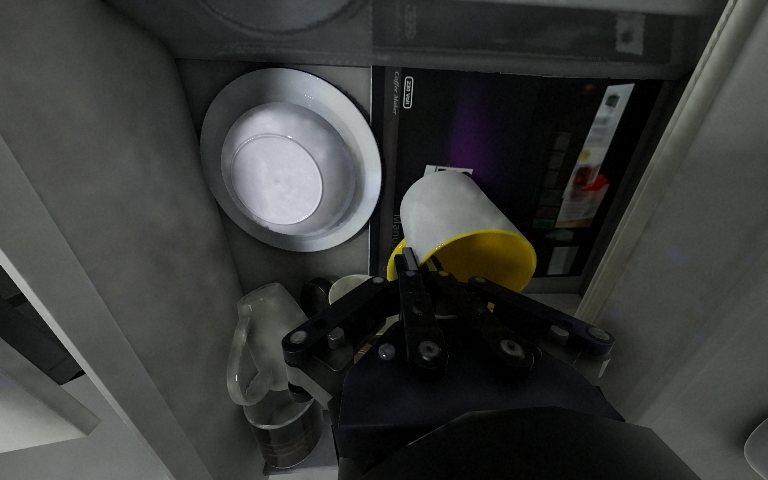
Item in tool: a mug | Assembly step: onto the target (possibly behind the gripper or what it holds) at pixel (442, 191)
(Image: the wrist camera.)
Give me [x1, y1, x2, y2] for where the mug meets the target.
[180, 0, 610, 430]
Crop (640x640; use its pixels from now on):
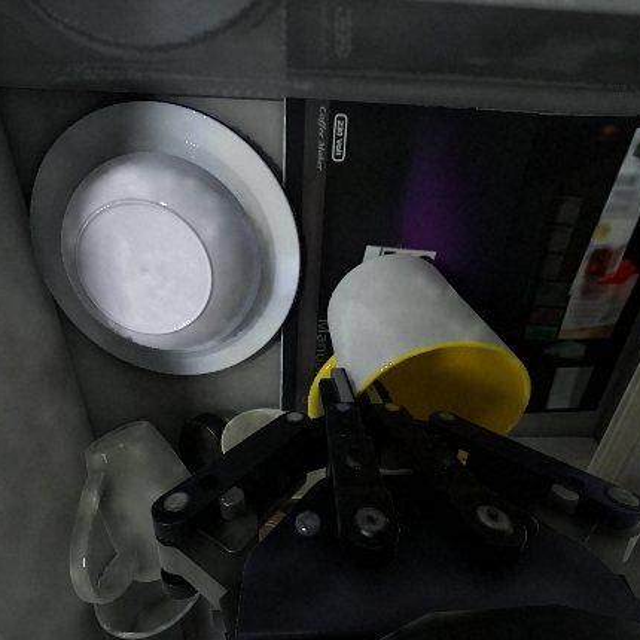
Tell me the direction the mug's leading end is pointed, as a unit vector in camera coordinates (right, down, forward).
[-0.05, -0.60, 0.79]
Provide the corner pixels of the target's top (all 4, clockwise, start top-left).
(283, 95), (541, 112), (459, 410), (279, 411)
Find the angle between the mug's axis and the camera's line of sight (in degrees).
33°
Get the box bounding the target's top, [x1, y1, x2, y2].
[279, 95, 541, 411]
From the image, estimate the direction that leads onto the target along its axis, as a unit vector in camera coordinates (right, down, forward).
[-0.07, -0.42, 0.90]
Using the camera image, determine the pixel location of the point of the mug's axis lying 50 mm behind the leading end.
(407, 355)
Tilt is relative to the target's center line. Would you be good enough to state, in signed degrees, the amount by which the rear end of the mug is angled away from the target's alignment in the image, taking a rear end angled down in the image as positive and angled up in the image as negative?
+12°
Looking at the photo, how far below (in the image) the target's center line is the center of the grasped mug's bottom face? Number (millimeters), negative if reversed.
12.9
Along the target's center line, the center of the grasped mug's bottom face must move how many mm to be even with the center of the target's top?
Unclear at this size: probably 13 to 39 mm. A closer look would settle it.
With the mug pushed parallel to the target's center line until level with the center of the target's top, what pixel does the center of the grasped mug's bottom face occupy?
(379, 303)
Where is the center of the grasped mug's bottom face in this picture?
(386, 310)
